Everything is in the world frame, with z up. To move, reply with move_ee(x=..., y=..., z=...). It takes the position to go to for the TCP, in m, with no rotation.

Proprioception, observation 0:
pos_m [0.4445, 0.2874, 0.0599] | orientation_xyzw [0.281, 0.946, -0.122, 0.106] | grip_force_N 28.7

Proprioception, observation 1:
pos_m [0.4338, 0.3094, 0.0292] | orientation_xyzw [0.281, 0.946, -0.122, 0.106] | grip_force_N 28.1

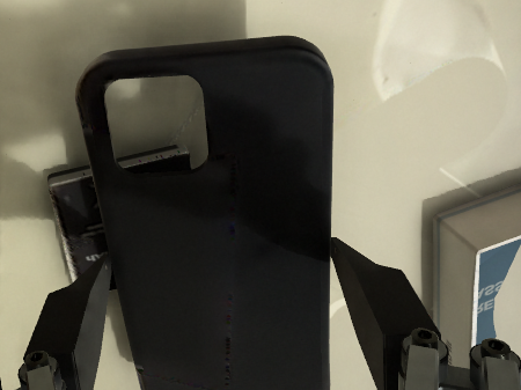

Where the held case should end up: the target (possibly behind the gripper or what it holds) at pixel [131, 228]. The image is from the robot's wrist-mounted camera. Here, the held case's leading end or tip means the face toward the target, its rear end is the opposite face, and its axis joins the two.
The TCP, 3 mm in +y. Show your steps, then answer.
Now at [0.4338, 0.3094, 0.0292]
Move by [0.0000, 0.0030, 0.0000]
x: 0.4338 + 0.0000 = 0.4338
y: 0.3094 + 0.0030 = 0.3124
z: 0.0292 + 0.0000 = 0.0292
Final answer: move_ee(x=0.4338, y=0.3124, z=0.0292)
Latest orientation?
[0.281, 0.946, -0.122, 0.106]
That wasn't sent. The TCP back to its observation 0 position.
move_ee(x=0.4445, y=0.2874, z=0.0599)
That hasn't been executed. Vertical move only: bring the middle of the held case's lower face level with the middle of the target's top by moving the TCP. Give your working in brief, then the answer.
Now at [0.4338, 0.3094, 0.0292]
Move by [0.0000, 0.0000, -0.0169]
x: 0.4338 + 0.0000 = 0.4338
y: 0.3094 + 0.0000 = 0.3094
z: 0.0292 - 0.0169 = 0.0123
Final answer: move_ee(x=0.4338, y=0.3094, z=0.0123)
